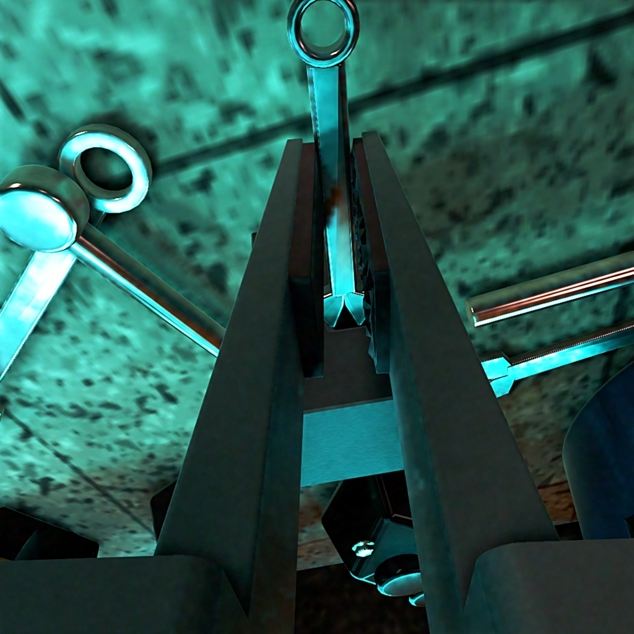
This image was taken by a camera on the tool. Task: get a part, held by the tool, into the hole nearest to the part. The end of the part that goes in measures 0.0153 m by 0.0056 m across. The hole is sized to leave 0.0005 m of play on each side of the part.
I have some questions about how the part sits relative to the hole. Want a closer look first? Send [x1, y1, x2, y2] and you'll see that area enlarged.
[220, 120, 450, 350]
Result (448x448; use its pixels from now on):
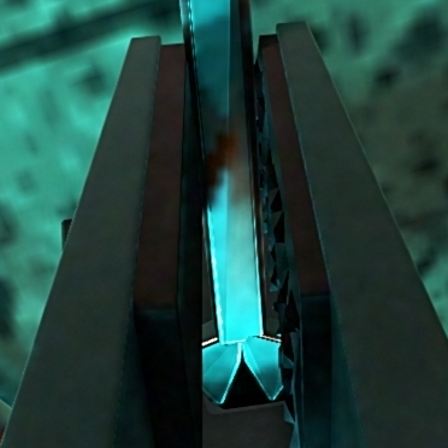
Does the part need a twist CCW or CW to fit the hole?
It needs a 7° twist CCW.
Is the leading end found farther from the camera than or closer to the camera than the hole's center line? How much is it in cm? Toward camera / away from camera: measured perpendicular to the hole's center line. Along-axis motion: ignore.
0.17 cm closer
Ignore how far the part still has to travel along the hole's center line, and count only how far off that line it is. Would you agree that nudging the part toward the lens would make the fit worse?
Yes
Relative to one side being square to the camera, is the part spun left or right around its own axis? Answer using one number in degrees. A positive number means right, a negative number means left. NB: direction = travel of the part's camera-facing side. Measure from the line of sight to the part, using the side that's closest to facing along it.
0
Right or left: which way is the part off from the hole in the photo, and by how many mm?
Left, 3.7 mm
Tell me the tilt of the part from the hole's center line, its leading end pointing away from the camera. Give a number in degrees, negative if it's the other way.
1
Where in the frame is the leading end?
(245, 394)
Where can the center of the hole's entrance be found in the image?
(270, 387)
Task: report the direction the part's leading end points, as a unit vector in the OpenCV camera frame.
[0.10, 0.74, 0.67]
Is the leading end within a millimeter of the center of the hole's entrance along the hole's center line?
yes
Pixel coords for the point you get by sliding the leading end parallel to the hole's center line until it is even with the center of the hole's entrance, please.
(245, 397)
